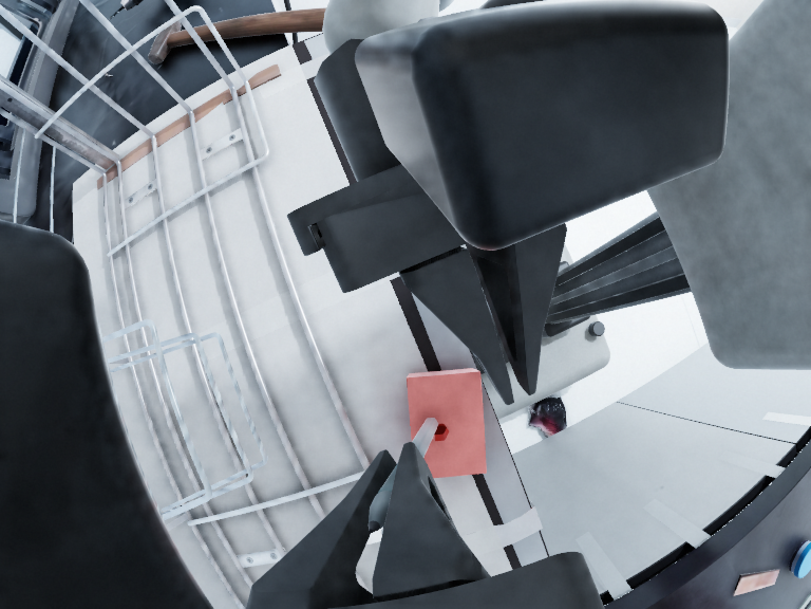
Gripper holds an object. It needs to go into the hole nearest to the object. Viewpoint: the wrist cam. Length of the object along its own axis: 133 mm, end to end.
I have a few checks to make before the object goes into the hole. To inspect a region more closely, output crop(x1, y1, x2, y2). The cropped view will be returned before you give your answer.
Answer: crop(380, 370, 490, 480)
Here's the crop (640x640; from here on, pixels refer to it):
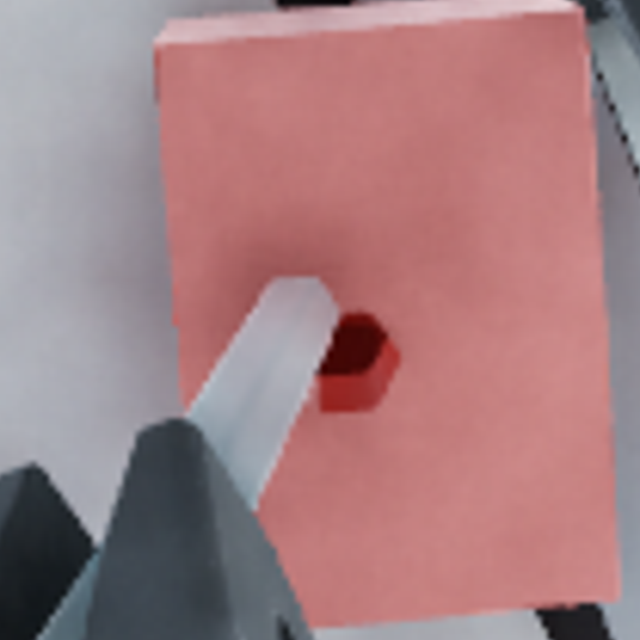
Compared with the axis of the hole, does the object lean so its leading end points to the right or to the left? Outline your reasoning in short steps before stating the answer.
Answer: Leading end at [297, 314]
30 mm back along its center line: [259, 385]
If it were straight, that would be at [303, 382]
The difference has a component of 43.4 px to the left
At about 11.4 px/mm, that's 43.4 / 11.4 = 3.8 mm
Its tail end leans asin(3.8 / 30) = 7° that way, so its leading end points to the right
=> right
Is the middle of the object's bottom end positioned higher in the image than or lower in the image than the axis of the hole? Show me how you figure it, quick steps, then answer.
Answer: Leading end at [297, 314], hole at [345, 362]
Gap along the axis ≈ 4.6 mm
Pushed straight in, it lands at [297, 305]
Its miss has a component of 57.6 px toward the top of the picture
Scale that way ≈ 9.28 px/mm
Offset = 57.6 / 9.28 = 6.2 mm
=> higher
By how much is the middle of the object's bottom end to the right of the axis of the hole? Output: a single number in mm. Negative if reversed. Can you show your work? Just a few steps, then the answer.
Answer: Leading end at [297, 314], hole at [345, 362]
Gap along the axis ≈ 4.6 mm
Pushed straight in, it lands at [297, 305]
Its miss has a component of 48.6 px to the left
Scale that way ≈ 9.66 px/mm
Offset = 48.6 / 9.66 = 5.0 mm
=> -5.0
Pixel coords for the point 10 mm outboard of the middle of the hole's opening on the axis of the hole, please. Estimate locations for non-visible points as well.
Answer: [348, 384]
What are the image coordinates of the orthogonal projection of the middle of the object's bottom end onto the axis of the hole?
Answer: [346, 372]
